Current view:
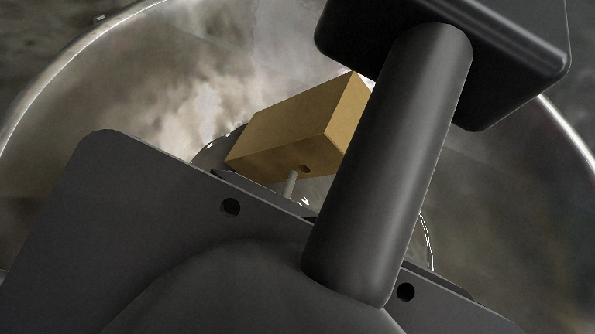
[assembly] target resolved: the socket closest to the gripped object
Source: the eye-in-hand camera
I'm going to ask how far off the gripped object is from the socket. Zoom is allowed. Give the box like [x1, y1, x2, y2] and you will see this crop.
[250, 130, 350, 230]
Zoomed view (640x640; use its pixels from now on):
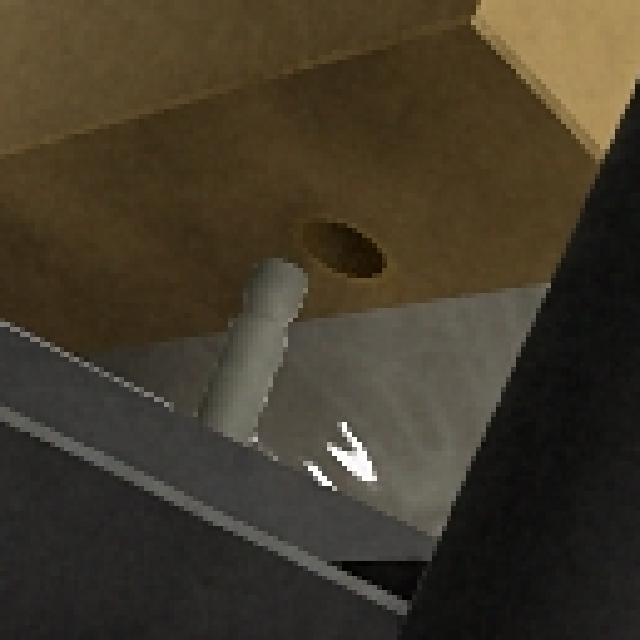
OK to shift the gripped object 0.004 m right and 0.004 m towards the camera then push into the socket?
Not yet. That move goes the wrong way. Tilt the gripped object's back end 5 degrees left, pivoting on its leading end. Shift the gripped object 0.004 m right and 0.004 m away from the camera. Then push it straight in.
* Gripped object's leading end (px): (281, 273)
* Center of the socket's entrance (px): (342, 249)
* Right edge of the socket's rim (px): (384, 269)
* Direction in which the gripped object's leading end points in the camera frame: [0.31, -0.83, 0.47]
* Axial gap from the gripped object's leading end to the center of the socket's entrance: 0.007 m
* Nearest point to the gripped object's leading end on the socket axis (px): (311, 313)
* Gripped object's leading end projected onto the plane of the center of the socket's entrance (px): (313, 208)
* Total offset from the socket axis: 0.006 m
